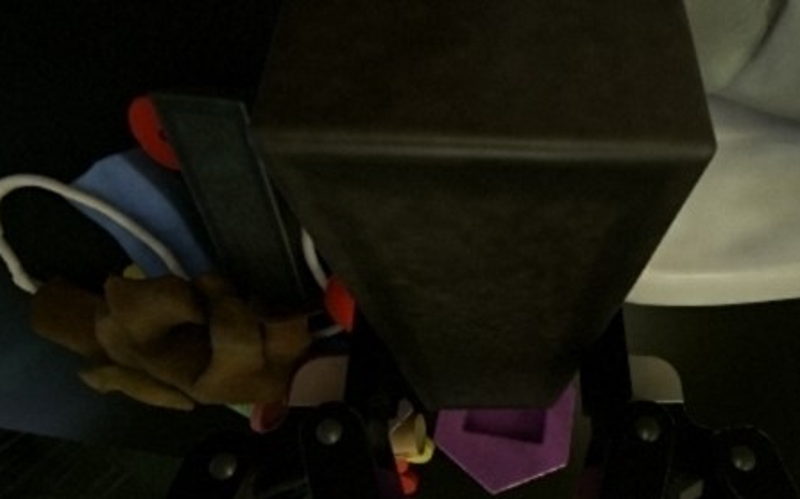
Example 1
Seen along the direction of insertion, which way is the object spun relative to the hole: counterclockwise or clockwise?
It's spun counterclockwise.

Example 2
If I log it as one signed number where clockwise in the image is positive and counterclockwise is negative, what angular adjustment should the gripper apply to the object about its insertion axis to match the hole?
10.5°

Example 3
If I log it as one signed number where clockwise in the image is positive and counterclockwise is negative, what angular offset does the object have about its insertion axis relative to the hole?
-10.5°

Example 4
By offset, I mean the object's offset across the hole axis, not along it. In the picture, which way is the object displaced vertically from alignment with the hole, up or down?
Down

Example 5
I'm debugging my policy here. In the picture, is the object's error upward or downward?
Downward

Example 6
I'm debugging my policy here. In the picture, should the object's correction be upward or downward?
Upward

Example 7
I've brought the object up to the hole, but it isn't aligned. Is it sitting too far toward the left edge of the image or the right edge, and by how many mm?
The left edge, 10 mm
